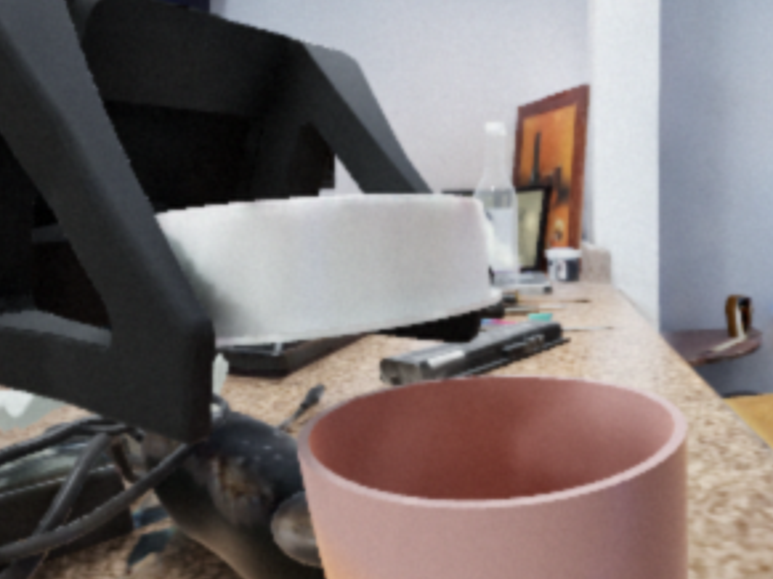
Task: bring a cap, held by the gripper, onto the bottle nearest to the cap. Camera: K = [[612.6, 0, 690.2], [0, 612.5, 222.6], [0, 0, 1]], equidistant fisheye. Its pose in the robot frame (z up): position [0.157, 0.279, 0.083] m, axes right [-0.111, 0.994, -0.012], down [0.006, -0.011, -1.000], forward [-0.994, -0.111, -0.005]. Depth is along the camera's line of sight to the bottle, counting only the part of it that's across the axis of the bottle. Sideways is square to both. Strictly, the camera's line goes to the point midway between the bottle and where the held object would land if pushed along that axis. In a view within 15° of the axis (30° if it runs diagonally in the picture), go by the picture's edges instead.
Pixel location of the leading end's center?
(310, 313)

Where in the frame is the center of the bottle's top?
(490, 421)

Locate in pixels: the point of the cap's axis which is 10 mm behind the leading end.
(304, 245)

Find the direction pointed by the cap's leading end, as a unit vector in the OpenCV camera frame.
[0.09, 1.00, 0.00]

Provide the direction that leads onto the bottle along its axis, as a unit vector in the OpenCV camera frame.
[0.01, 1.00, 0.00]

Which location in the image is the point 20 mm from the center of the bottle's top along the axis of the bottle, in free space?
(481, 265)

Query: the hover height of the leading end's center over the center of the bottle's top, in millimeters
12.2 mm

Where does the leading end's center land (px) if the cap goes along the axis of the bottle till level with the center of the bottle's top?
(318, 393)

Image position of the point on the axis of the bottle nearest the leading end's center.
(484, 328)

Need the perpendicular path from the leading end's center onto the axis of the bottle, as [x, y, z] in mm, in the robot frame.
[2.2, 30.8, 0.0]

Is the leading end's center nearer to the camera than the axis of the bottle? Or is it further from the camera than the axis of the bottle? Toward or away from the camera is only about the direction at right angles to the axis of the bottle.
Further

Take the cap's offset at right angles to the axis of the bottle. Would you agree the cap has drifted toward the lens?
No

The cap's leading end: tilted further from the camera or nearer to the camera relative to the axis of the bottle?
Nearer

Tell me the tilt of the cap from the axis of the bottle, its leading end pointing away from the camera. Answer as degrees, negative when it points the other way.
-2.4

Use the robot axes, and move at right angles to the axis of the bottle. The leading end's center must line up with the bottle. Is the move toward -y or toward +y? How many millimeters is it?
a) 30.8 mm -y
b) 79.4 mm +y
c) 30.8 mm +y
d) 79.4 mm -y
c

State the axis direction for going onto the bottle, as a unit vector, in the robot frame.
[0.00, 0.00, -1.00]

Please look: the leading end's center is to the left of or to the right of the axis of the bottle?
Left

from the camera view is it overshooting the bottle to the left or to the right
to the left

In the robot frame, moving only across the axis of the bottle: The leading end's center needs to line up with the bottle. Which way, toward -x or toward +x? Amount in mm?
+x, 2.2 mm

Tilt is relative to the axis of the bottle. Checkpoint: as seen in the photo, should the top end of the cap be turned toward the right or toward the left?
right

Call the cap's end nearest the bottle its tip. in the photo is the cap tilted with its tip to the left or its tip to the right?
right
